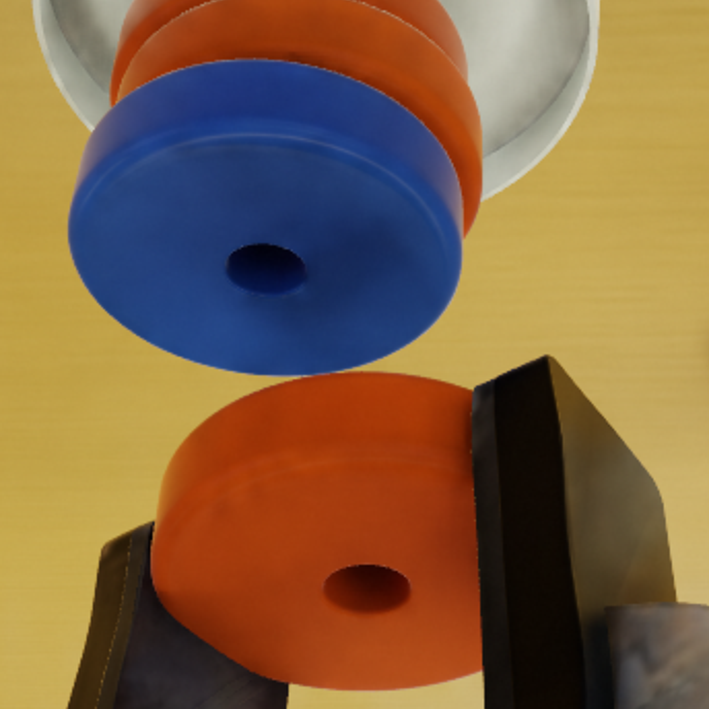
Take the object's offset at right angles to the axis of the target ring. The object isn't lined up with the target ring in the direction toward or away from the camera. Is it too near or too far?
Too far

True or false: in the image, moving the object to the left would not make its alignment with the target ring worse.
True

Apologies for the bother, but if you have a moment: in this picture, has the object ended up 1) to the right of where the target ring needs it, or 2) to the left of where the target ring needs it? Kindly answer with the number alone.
1

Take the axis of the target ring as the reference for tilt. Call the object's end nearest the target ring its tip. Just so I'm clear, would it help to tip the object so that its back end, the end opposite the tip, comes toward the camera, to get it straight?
No

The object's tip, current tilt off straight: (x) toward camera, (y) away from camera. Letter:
y

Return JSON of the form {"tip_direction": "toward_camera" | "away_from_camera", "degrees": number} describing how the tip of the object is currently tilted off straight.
{"tip_direction": "away_from_camera", "degrees": 7}
